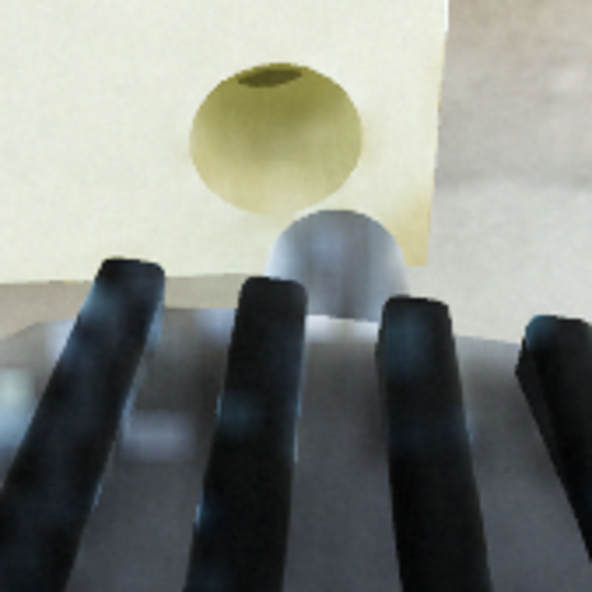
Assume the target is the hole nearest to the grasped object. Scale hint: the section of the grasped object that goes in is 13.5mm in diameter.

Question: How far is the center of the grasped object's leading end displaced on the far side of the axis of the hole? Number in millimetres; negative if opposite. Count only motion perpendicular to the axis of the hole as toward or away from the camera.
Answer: +7.1
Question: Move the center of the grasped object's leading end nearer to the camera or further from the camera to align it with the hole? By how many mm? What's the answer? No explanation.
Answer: Nearer, 7.1 mm
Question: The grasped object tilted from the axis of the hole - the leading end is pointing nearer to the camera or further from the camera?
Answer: Further
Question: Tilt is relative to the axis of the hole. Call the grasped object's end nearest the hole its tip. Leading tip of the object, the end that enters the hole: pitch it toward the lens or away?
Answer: Toward the lens
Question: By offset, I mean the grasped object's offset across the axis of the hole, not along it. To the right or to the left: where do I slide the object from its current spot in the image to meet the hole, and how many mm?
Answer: To the left, 3.7 mm
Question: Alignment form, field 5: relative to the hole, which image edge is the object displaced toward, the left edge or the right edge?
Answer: Right edge
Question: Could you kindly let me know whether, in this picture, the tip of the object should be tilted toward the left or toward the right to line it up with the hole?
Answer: The tip should be tilted toward the left.
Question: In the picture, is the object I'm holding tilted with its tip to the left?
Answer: No
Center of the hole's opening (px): (276, 142)
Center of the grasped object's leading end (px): (335, 270)
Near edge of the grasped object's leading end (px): (329, 204)
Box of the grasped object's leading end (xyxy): [266, 204, 405, 333]
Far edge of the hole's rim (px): (286, 214)
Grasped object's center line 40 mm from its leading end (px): (326, 534)
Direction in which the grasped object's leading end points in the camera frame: [0.08, -0.45, 0.89]
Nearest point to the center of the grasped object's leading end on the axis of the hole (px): (282, 206)
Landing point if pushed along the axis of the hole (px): (325, 204)
